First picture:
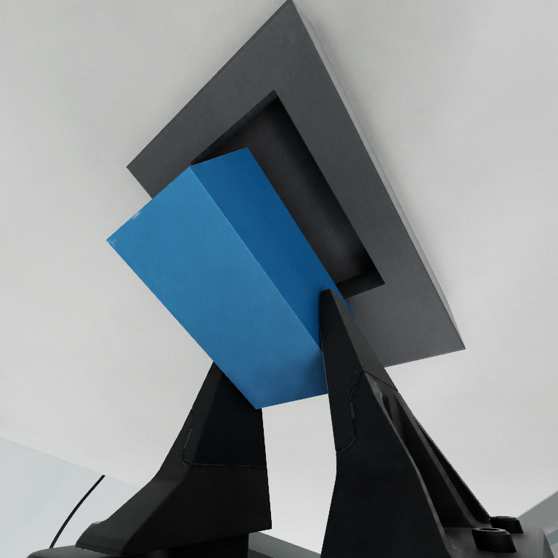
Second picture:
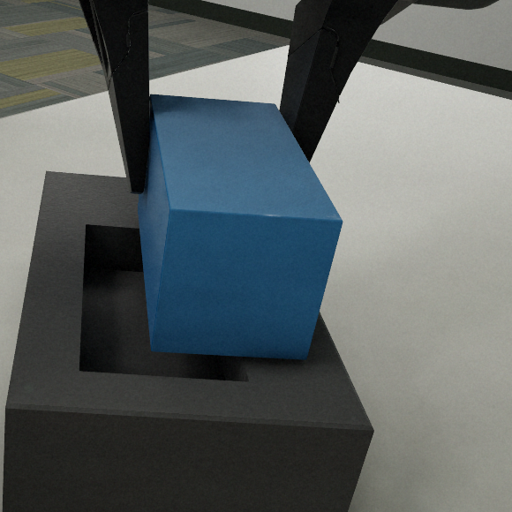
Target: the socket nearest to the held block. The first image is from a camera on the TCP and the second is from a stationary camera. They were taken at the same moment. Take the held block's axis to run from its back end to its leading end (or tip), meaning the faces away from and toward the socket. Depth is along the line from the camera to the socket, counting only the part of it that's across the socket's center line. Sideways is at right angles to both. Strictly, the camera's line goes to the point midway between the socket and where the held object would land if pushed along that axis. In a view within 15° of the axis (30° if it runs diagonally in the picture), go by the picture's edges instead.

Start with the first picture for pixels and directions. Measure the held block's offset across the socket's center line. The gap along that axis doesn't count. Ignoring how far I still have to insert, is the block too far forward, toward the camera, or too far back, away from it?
It's too far back.

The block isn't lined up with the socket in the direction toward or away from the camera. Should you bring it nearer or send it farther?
Nearer

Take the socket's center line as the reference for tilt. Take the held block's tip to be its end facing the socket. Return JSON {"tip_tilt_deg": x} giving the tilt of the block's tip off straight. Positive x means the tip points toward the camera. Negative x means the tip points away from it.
{"tip_tilt_deg": -2}

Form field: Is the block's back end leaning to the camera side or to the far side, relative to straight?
The back end leans 2° to the camera side.

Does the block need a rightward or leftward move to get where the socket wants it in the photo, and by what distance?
Rightward, 0.9 mm

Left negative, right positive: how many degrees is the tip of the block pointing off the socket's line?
2°
